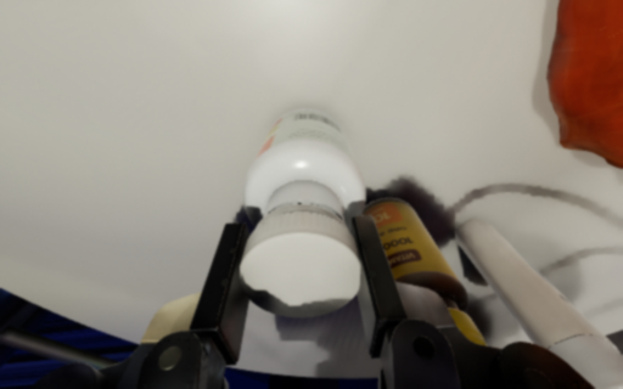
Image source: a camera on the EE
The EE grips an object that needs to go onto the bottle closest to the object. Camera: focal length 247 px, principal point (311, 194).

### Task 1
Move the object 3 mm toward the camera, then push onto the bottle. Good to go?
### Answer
Yes. It's already straight, so go ahead.
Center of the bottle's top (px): (303, 235)
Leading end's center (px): (301, 244)
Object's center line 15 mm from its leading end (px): (301, 277)
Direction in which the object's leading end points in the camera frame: [-0.02, -0.52, 0.85]
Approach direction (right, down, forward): [0.00, -0.51, 0.86]
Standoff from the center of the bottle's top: 1 mm
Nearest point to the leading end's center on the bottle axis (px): (303, 238)
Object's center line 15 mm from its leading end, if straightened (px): (300, 276)
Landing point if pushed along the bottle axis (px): (301, 242)
